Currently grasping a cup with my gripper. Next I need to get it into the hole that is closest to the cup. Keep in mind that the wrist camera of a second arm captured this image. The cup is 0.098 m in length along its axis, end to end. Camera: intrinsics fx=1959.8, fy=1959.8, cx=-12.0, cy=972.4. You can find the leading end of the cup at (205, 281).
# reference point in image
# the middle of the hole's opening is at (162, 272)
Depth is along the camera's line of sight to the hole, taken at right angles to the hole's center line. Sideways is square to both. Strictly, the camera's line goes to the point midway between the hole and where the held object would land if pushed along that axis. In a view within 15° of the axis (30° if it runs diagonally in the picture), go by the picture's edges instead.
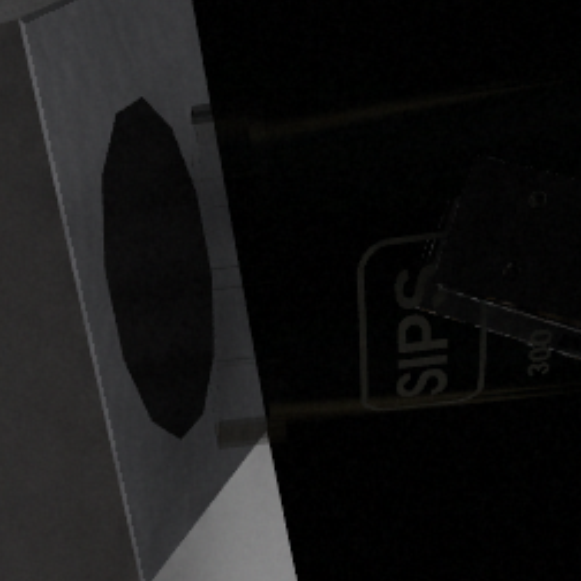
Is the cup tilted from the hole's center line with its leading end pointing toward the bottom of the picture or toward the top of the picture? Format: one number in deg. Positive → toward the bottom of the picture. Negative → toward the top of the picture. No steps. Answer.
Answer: -3
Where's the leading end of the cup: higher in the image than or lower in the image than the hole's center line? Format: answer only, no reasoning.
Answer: Lower
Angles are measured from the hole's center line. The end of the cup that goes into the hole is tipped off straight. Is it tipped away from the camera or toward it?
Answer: toward
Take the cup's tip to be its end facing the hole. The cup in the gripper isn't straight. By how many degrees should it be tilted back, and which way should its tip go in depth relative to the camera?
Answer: 16°, tip away from the camera
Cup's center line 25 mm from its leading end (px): (312, 267)
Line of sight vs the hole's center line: 71°
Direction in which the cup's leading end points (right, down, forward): [-0.98, 0.07, 0.16]
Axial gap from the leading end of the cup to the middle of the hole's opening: 11 mm
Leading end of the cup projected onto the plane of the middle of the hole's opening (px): (162, 289)
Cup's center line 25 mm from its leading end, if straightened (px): (308, 262)
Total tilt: 16°
